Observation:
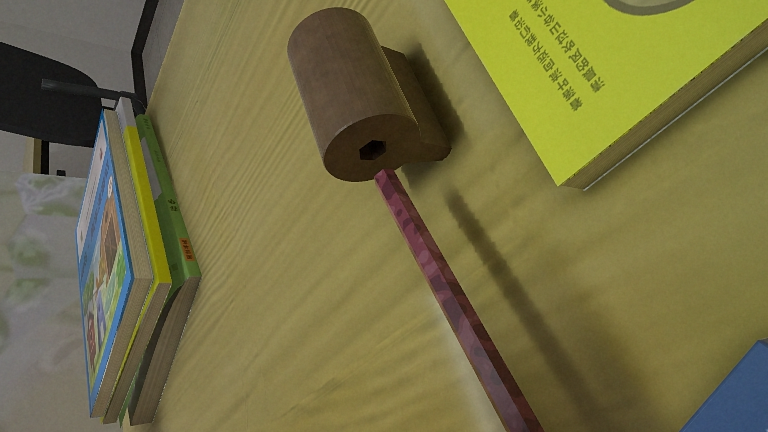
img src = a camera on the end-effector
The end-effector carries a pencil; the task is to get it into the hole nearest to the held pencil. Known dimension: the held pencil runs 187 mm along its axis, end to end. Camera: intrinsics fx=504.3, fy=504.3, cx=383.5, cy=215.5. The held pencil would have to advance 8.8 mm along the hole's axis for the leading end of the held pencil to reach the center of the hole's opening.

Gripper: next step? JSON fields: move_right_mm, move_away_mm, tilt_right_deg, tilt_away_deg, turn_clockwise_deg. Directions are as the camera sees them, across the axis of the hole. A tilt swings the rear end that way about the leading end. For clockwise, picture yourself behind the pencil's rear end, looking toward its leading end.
{"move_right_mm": -0.2, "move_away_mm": -2.4, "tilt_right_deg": -5, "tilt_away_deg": 7, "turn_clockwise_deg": 0}

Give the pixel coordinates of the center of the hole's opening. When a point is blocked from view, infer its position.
(373, 150)

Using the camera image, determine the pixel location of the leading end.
(384, 177)

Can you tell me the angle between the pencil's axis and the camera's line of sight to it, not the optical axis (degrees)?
50°

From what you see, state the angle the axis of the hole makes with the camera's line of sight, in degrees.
53°

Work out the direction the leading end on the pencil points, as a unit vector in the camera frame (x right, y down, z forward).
[-0.37, -0.71, 0.59]

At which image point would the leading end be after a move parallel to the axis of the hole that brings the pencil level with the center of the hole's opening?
(375, 154)

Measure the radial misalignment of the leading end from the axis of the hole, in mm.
2 mm
